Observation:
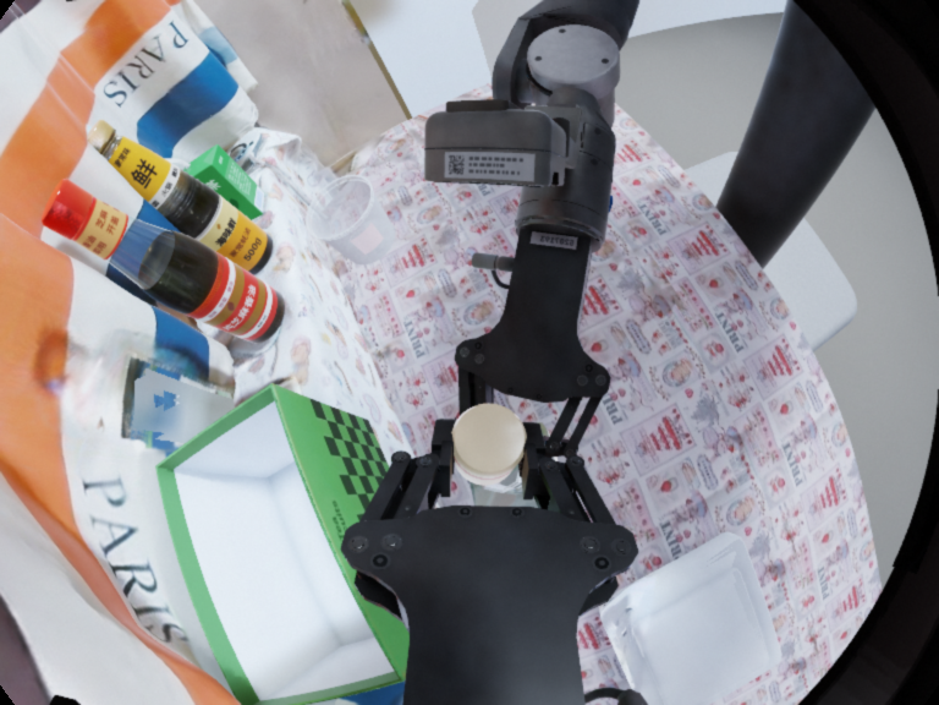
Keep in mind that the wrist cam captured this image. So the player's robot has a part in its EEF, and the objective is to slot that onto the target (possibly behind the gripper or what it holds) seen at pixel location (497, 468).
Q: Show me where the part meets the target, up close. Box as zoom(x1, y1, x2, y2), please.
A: zoom(420, 380, 550, 510)
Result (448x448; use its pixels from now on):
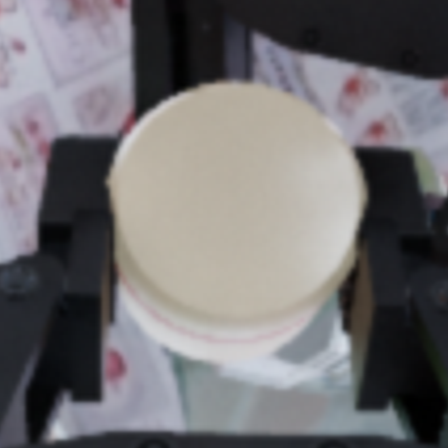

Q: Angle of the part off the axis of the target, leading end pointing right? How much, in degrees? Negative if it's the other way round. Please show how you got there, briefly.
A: Leading end at (223, 255)
30 mm back along its center line: (238, 201)
If it were straight, that would be at (167, 249)
The difference has a component of 67.2 px right
At about 8.43 px/mm, that's 67.2 / 8.43 = 8.0 mm
Its tail end leans asin(8.0 / 30) = 15° that way, so its leading end points left
Final answer: -15

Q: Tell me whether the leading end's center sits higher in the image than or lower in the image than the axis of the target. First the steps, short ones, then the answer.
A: Leading end at (223, 255), target at (266, 303)
Gap along the axis ≈ 5.7 mm
Pushed straight on, it lands at (231, 256)
Its miss has a component of 47.6 px up in the image
Scale that way ≈ 7.0 px/mm
Offset = 47.6 / 7.0 = 6.8 mm
Final answer: Higher

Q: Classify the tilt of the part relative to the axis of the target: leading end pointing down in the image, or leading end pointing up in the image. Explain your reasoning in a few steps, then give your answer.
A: Leading end at (223, 255)
30 mm back along its center line: (238, 201)
If it were straight, that would be at (167, 249)
The difference has a component of 48.0 px up in the image
At about 8.48 px/mm, that's 48.0 / 8.48 = 5.7 mm
Its tail end leans asin(5.7 / 30) = 11° that way, so its leading end points down in the image
Final answer: Down
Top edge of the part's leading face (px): (221, 152)
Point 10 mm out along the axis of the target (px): (252, 304)
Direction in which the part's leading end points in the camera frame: [-0.02, 0.45, 0.89]
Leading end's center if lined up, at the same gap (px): (258, 304)
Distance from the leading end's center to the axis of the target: 8.4 mm
